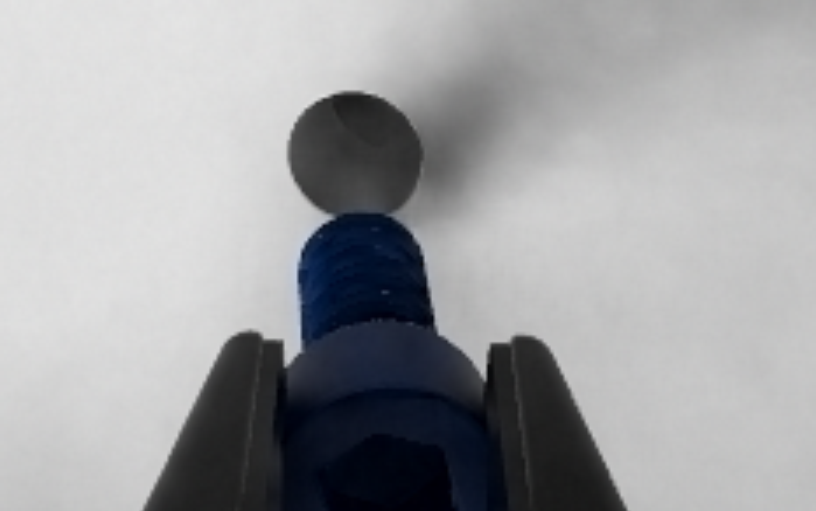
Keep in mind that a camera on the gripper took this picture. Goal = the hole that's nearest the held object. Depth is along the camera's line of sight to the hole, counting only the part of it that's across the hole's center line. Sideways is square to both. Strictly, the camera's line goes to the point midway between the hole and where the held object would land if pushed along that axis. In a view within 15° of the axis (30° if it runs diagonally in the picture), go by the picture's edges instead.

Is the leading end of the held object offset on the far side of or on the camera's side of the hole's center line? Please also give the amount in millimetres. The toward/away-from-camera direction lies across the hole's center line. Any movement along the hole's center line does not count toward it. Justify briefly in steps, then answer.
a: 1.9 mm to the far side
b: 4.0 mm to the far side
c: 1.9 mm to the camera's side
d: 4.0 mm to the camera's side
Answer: Leading end at (360, 265), hole at (354, 157)
Gap along the axis ≈ 6.1 mm
Pushed straight in, it lands at (377, 230)
Its miss has a component of 54.7 px away from the camera
Scale that way ≈ 13.68 px/mm
Offset = 54.7 / 13.68 = 4.0 mm
Final answer: b
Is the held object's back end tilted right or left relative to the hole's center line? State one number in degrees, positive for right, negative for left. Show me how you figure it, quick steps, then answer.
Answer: Leading end at (360, 265)
20 mm back along its center line: (379, 418)
If it were straight, that would be at (295, 403)
The difference has a component of 81.7 px right
At about 17.8 px/mm, that's 81.7 / 17.8 = 4.6 mm
Its back end leans asin(4.6 / 20) = 13° that way, so its leading end points left
Final answer: +13
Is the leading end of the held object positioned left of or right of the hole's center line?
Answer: Right
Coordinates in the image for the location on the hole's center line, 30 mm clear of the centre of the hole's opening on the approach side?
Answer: (252, 347)
